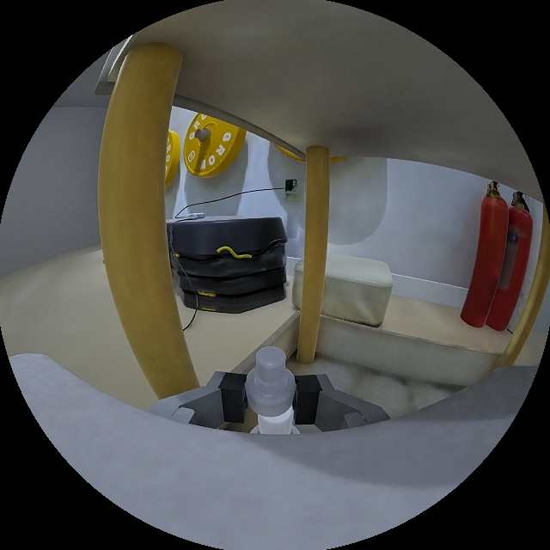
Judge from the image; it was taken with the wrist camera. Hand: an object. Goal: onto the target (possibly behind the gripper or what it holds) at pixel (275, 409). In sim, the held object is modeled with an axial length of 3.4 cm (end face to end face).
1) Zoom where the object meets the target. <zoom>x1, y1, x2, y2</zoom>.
<zoom>200, 330, 340, 470</zoom>
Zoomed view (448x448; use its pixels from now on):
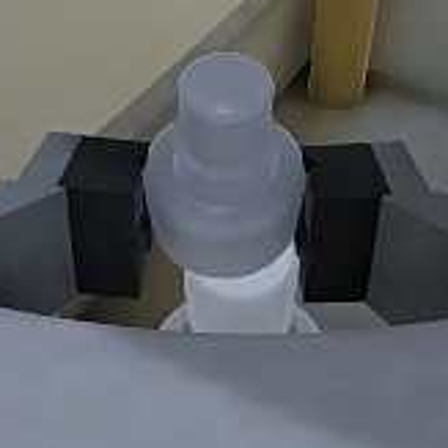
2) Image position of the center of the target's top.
(241, 252)
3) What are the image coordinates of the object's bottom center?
(224, 214)
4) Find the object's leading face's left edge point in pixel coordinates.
(151, 212)
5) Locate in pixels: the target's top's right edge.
(296, 251)
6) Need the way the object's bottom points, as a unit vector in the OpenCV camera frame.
[-0.02, 0.89, 0.46]
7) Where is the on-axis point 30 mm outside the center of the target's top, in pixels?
(243, 125)
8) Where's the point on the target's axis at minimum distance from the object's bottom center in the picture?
(241, 240)
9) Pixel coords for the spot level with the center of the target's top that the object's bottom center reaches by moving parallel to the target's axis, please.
(224, 227)
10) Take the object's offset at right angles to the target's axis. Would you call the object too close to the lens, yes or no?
No
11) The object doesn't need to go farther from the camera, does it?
No, it doesn't.
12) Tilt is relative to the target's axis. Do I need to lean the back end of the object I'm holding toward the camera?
No.
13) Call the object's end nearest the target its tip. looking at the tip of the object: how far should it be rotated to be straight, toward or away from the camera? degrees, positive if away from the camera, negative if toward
-8°
